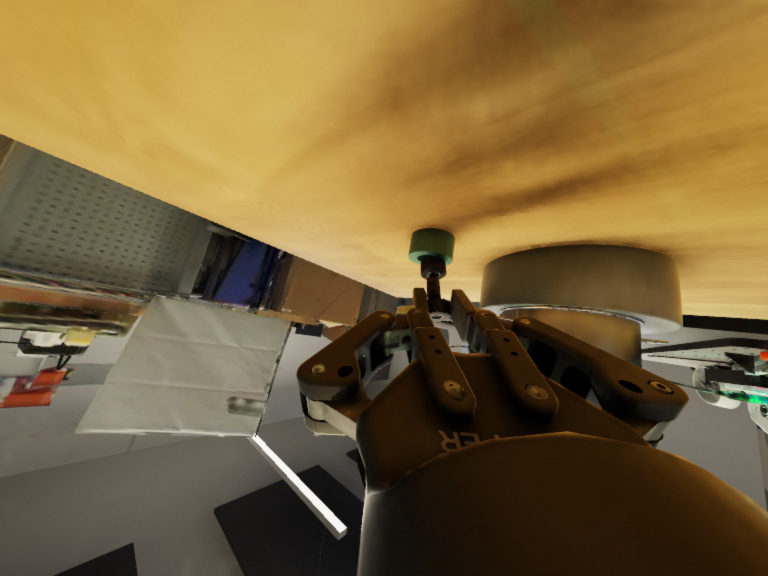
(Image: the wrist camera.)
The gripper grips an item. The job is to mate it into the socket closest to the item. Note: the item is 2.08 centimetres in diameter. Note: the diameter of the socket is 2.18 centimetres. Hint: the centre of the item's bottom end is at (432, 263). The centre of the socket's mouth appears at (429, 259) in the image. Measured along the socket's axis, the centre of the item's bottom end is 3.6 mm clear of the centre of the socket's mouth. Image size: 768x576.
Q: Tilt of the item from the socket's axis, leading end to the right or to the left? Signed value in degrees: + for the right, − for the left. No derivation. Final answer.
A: -10
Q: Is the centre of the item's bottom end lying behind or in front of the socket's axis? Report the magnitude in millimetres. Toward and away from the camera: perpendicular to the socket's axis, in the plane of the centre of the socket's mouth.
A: Unclear from this view: somewhere between 4.0 mm in front and 7.0 mm behind. I'd look again from closer, or from another side.
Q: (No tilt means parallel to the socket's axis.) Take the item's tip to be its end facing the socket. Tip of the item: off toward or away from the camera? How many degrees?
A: Away, 16°
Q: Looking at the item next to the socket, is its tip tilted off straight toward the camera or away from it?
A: Its tip is tilted off away from the camera.
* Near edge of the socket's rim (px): (430, 255)
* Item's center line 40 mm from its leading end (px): (435, 306)
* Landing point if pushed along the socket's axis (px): (433, 259)
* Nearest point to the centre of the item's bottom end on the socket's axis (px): (429, 263)
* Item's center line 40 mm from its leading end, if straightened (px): (426, 309)
